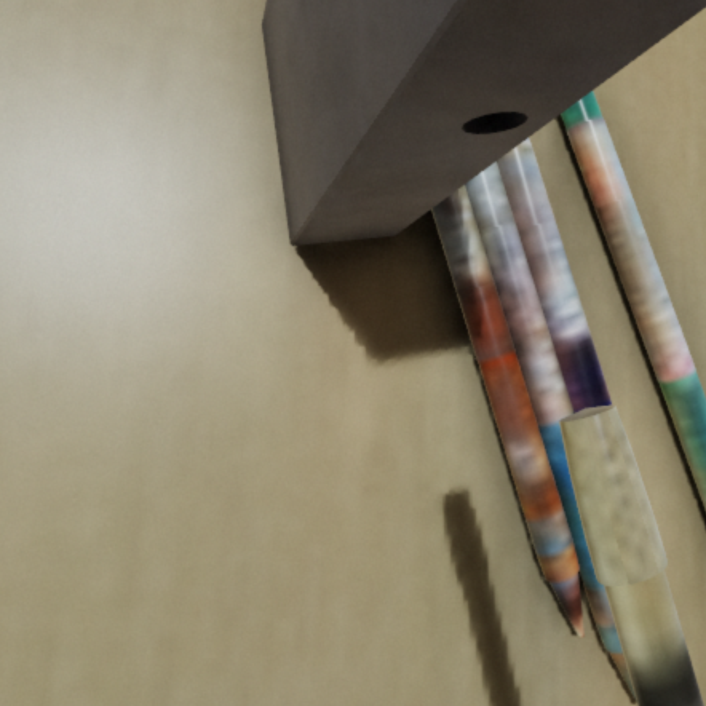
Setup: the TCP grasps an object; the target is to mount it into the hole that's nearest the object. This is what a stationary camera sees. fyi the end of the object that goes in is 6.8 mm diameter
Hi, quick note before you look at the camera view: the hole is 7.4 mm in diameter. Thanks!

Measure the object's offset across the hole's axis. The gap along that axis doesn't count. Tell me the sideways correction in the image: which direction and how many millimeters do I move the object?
Left, 4.2 mm
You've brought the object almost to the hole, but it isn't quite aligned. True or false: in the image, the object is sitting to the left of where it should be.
False
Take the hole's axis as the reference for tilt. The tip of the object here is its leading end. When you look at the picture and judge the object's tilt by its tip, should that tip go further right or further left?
The tip should go further right.
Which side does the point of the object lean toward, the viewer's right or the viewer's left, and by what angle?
The viewer's left, 6°
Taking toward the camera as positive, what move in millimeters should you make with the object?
-6.2 mm
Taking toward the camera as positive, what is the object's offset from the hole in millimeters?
6.2 mm
